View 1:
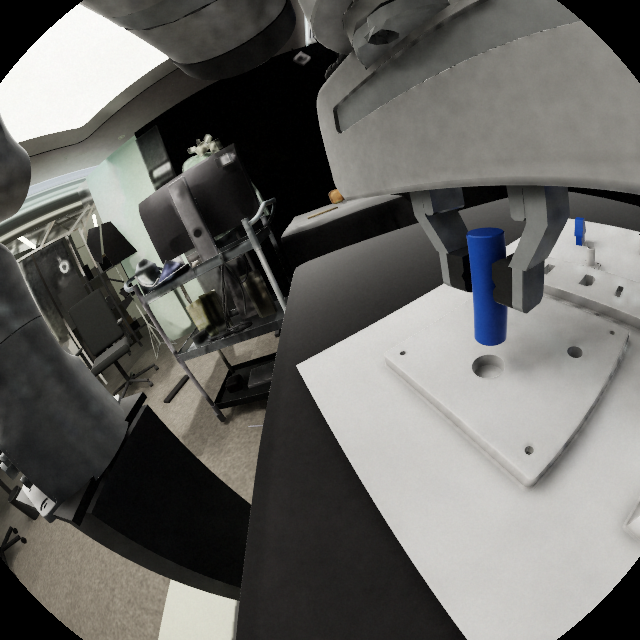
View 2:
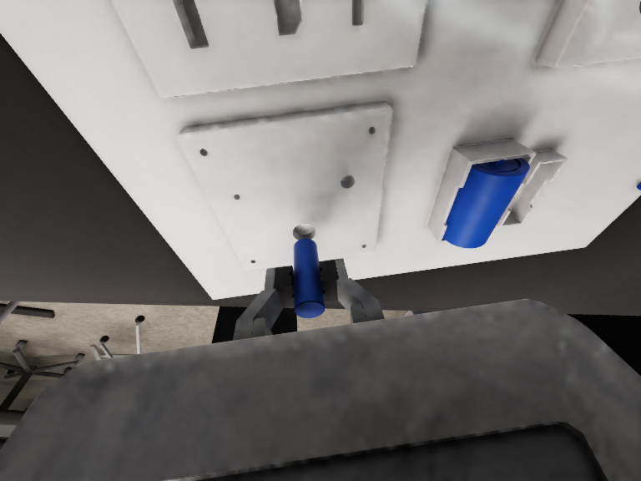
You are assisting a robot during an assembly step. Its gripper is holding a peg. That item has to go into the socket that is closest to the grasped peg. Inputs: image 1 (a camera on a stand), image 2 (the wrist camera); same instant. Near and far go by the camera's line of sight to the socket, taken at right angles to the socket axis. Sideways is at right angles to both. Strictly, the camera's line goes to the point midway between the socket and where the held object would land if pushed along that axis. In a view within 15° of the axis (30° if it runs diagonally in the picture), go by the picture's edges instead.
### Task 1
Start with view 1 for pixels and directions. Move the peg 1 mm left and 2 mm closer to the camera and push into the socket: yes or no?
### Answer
No. Swing the peg's rear end 3° left and 3° closer to the camera, pivoting on its leading end. Then make that move, and push it straight in.
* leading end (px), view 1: [490, 336]
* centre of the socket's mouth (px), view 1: [488, 365]
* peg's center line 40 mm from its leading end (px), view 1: [487, 253]
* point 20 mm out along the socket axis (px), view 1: [487, 333]
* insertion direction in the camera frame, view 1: [0.36, 0.83, 0.42]
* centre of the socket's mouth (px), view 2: [304, 232]
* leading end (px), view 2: [305, 247]
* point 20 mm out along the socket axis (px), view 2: [306, 252]
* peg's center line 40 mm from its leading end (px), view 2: [308, 296]
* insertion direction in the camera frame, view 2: [-0.11, -0.70, 0.71]
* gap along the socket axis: 17 mm
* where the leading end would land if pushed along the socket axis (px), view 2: [303, 230]
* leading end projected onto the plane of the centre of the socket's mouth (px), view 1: [490, 363]
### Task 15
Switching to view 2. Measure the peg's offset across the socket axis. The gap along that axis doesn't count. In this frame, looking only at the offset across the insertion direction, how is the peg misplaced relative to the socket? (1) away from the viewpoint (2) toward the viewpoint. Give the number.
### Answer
2
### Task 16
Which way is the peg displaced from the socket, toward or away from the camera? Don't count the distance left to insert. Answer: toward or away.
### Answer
toward
